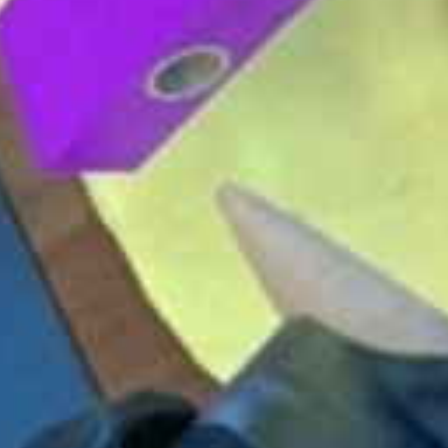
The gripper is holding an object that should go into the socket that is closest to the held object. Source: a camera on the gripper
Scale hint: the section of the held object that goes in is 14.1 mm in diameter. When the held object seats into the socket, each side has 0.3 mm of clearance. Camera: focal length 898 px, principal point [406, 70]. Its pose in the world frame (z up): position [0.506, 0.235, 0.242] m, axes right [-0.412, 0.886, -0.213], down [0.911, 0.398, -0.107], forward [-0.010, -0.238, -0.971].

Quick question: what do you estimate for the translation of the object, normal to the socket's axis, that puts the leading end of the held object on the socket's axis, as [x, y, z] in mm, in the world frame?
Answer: [-1.0, 1.7, -3.9]
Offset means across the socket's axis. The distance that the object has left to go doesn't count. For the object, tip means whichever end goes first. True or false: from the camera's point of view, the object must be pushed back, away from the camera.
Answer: True
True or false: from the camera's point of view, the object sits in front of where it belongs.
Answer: True
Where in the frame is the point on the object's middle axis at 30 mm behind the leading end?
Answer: [326, 299]
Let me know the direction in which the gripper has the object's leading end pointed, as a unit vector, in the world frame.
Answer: [-0.29, -0.95, -0.10]
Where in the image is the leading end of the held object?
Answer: [221, 187]
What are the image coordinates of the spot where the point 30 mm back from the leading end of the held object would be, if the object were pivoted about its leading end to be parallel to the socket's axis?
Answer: [283, 330]
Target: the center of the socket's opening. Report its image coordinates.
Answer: [188, 73]
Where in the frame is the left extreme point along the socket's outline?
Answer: [154, 87]
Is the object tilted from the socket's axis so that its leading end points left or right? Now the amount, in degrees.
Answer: Left, 17.8 degrees
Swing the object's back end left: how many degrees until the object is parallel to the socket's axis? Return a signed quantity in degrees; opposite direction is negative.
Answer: 17.8
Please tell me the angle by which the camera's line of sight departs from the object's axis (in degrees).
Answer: 67.6 degrees
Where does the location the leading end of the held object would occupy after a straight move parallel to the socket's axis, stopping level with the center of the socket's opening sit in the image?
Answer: [171, 72]
